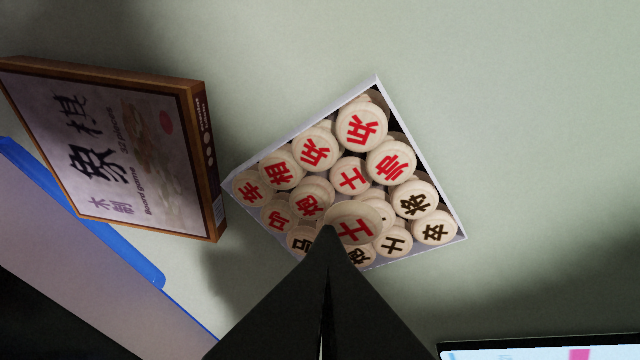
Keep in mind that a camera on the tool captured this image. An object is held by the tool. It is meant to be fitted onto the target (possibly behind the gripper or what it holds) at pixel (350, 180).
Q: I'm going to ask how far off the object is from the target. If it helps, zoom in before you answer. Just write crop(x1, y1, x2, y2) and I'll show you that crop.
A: crop(300, 130, 430, 260)
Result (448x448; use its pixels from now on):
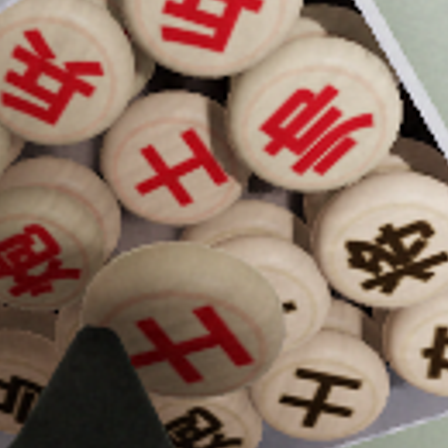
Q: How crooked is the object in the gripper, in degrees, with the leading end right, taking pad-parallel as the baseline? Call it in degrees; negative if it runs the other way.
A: +4
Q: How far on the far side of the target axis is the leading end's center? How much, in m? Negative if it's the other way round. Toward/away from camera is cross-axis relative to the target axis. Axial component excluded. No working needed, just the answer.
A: -0.005
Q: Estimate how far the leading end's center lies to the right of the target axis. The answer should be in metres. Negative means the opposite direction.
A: +0.003
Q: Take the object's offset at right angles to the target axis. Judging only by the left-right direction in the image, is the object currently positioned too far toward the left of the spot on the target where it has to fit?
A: No
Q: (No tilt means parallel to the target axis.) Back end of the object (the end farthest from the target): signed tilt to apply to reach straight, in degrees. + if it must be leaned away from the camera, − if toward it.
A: -8°
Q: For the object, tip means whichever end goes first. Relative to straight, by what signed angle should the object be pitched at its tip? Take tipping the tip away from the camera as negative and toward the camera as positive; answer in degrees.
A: -8°
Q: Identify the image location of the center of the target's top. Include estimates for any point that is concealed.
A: (174, 172)
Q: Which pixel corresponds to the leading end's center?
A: (182, 300)
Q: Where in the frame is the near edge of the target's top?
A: (178, 110)
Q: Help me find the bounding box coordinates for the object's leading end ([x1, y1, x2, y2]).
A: [90, 234, 278, 357]
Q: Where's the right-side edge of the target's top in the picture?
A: (246, 177)
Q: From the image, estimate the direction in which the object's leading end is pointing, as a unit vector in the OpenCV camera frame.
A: [0.14, -0.66, 0.74]
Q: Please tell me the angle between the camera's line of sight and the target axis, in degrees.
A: 33°
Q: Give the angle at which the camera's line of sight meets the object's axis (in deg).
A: 49°
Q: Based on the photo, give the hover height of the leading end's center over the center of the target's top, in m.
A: 0.038 m
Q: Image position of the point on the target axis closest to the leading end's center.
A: (160, 323)
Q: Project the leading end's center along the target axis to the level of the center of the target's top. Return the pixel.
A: (191, 151)
